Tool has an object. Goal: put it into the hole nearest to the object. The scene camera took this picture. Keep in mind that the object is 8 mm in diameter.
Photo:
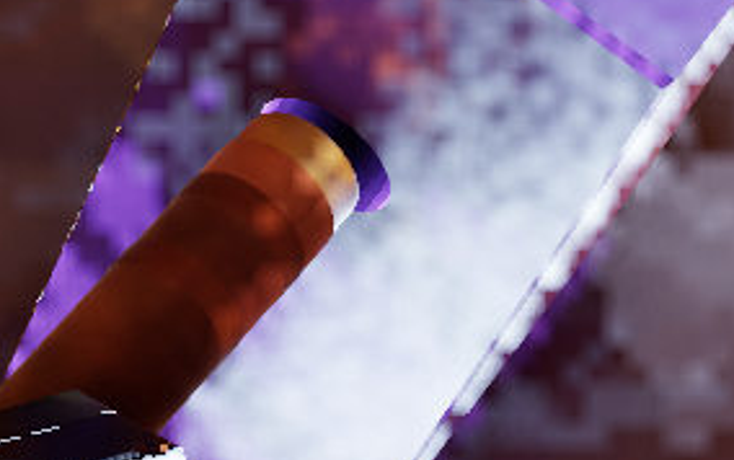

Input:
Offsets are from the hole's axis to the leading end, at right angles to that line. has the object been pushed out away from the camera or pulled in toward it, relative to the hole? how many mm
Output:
pulled in toward the camera, 2 mm
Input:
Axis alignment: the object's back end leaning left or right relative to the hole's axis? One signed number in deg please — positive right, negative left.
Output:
-2.8
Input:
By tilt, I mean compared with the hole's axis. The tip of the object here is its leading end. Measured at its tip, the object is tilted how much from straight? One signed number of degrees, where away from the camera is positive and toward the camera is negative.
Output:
+4.3°
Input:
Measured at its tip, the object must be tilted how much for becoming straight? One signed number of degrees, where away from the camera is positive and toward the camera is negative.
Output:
-4.3°
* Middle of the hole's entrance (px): (325, 155)
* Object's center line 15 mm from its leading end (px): (151, 331)
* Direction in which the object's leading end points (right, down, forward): [0.59, -0.59, 0.55]
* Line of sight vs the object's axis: 57.0 deg
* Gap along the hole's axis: 2 mm
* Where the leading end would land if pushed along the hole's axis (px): (326, 135)
